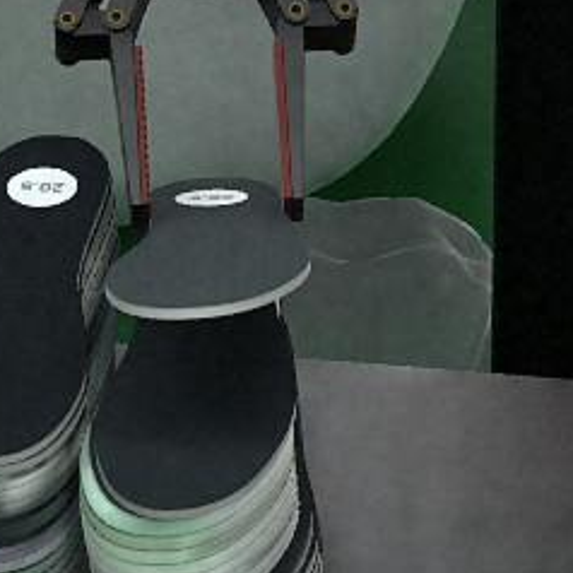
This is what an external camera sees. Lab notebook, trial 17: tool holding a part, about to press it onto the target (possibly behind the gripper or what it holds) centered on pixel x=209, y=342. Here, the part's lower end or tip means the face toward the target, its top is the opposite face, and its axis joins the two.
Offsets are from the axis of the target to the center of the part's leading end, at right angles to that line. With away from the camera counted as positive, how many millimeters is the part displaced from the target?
5.3 mm

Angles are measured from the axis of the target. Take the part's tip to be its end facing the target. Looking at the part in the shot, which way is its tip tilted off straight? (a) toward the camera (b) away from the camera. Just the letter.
a

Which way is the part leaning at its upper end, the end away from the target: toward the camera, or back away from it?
Back away from it

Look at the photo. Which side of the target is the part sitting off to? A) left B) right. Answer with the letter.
B
